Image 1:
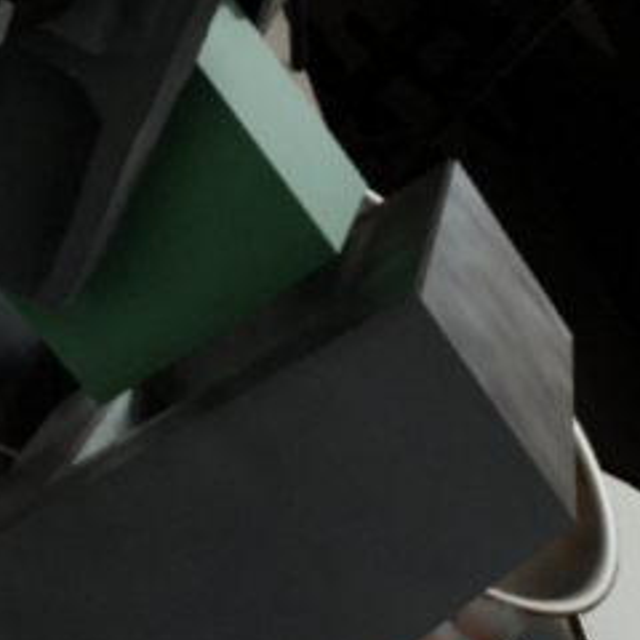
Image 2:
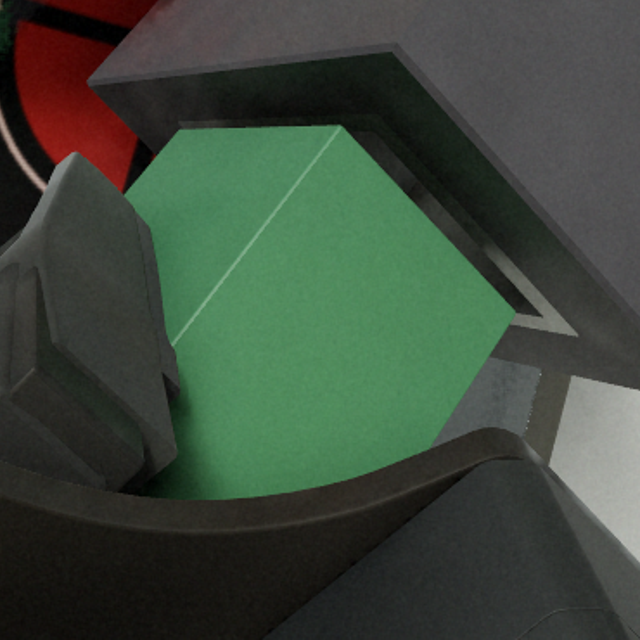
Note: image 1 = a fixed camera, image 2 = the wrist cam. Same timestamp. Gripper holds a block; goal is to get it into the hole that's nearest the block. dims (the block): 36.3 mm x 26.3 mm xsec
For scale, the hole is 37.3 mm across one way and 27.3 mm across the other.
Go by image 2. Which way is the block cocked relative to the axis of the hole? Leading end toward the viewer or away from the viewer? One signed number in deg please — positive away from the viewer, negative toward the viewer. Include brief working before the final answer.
If it were straight, the block would be seen about 71° from end-on
It's seen about 72° from end-on
Its rear end leans 72 - 71 = 1° away from the viewer, so its leading end points toward the viewer
Answer: -1
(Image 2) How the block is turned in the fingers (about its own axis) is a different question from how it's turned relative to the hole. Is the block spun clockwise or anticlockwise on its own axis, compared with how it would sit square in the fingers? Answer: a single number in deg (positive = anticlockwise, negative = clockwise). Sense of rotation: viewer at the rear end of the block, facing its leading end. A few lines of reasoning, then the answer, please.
Across its leading end, its midline runs from [250, 125] to [411, 293]
Square in the fingers, that would run from [252, 125] to [409, 292]
So it's rolled about 2° anticlockwise
Answer: 2
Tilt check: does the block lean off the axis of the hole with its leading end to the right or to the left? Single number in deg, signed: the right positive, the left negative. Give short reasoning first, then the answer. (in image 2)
Leading end at [332, 211]
20 mm back along its center line: [216, 367]
If it were straight, that would be at [217, 367]
The difference has a component of 1.4 px to the left
At about 10.3 px/mm, that's 1.4 / 10.3 = 0.1 mm
Its rear end leans asin(0.1 / 20) = 0° that way
Answer: 0
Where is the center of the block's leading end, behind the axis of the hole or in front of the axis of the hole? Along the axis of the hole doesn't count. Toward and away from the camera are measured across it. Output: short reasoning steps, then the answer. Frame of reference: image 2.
Image 2: leading end at [332, 211], hole at [357, 217]
Image 1: leading end at [239, 293], hole at [217, 347]
Let g be the gap along the axis, d the offset away from image 2's camera, and s the offset to the right in image 2
s ≈ -2.5 mm
In image 2 it looks 1.0 mm out along the axis: 0.95 g + 0.33 d = 1.0
In image 1 it looks 6.2 mm across the axis (right is positive): -1.0 d + 0.01 s = 6.2
Solving: g = 3.2 mm, d = -6.2 mm
Answer: in front
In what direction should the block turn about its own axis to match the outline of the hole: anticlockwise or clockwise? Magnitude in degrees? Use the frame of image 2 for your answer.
clockwise, 1°
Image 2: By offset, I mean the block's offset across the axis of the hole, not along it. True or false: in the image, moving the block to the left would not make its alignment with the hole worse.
False
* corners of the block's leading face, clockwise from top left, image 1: [159, 324], [368, 185], [339, 255], [100, 409]
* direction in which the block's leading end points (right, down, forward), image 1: [0.58, 0.76, 0.29]
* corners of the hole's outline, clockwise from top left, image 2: [201, 134], [373, 131], [544, 317], [344, 283]
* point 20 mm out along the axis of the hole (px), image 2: [249, 367]
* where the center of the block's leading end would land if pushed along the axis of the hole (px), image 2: [350, 188]
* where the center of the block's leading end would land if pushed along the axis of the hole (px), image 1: [254, 313]
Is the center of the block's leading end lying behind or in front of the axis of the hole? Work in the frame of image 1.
behind
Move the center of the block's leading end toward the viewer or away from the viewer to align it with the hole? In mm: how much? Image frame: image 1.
toward, 2.6 mm
